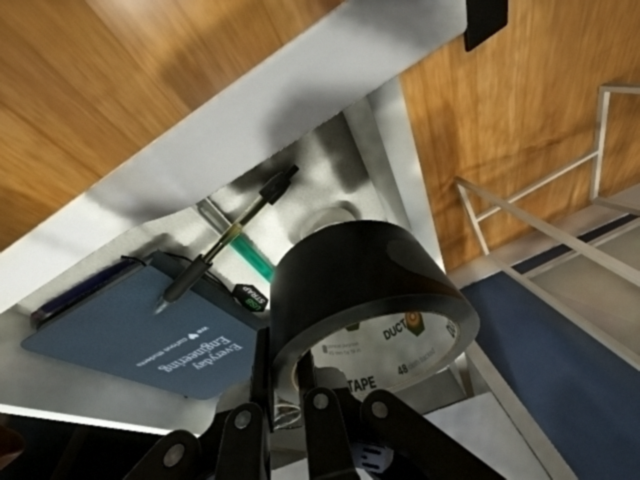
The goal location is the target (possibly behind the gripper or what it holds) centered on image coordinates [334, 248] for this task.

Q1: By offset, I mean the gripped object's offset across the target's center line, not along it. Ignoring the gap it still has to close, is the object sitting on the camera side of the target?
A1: Yes
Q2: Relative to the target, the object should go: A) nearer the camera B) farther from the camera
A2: B
